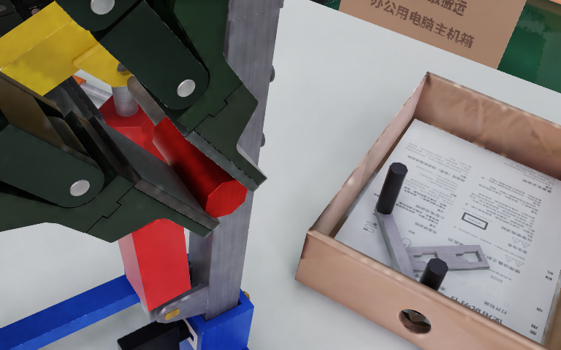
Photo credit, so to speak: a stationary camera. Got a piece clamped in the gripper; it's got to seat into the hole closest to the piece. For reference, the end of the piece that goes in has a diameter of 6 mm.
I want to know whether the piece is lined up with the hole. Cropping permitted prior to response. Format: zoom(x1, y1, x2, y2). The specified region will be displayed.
zoom(50, 10, 180, 140)
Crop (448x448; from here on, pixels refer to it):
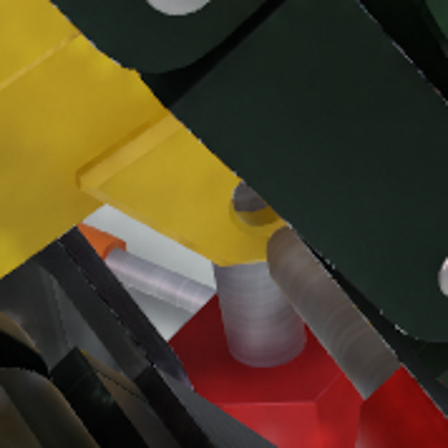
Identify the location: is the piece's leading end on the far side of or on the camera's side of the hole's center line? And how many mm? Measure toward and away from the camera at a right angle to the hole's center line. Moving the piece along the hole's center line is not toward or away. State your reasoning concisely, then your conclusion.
Leading end at (289, 245), hole at (268, 198)
Gap along the axis ≈ 8.0 mm
Pushed straight in, it lands at (247, 194)
Its miss has a component of 15.5 px towards the camera
Scale that way ≈ 8.54 px/mm
Offset = 15.5 / 8.54 = 1.8 mm
Final answer: 1.8 mm to the camera's side
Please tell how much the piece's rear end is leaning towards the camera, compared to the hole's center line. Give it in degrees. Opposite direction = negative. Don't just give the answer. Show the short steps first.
If it were straight, the piece would be seen about 44° from end-on
It's seen about 40° from end-on
Its rear end leans 44 - 40 = 4° towards the camera, so its leading end points away from the camera
Final answer: +4
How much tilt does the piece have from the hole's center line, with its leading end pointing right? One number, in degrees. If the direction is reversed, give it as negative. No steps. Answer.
+1
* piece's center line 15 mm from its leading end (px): (364, 340)
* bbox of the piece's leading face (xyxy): [260, 218, 318, 271]
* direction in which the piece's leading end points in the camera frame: [-0.55, -0.61, 0.57]
